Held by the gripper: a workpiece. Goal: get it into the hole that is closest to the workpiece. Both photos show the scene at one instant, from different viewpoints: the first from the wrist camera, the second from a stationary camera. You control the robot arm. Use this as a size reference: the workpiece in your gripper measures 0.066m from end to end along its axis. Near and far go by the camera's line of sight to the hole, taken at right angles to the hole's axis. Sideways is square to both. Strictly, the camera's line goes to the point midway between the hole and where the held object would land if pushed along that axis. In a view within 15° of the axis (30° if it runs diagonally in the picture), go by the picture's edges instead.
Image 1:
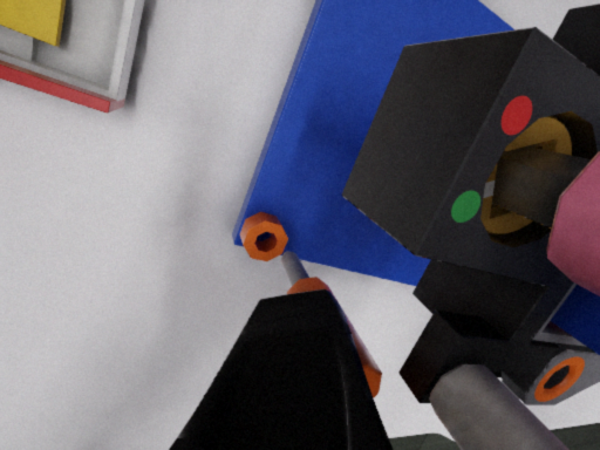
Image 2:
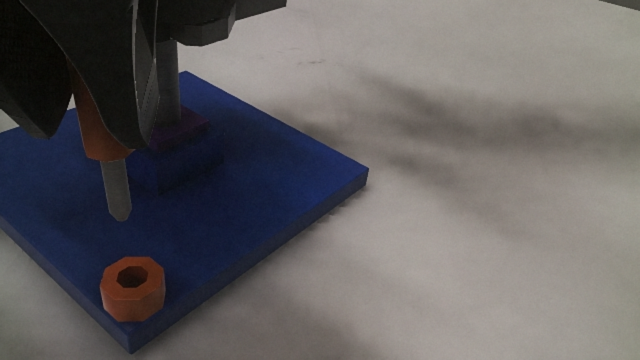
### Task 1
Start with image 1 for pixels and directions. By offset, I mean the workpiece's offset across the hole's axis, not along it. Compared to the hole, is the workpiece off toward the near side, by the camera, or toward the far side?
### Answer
Toward the near side, 2.5 mm.
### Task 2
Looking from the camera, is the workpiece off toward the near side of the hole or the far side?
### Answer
Near side
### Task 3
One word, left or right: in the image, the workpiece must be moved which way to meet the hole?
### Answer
left
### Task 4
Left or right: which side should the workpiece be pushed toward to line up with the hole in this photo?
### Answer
left
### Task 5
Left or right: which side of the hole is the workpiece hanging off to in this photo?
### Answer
right
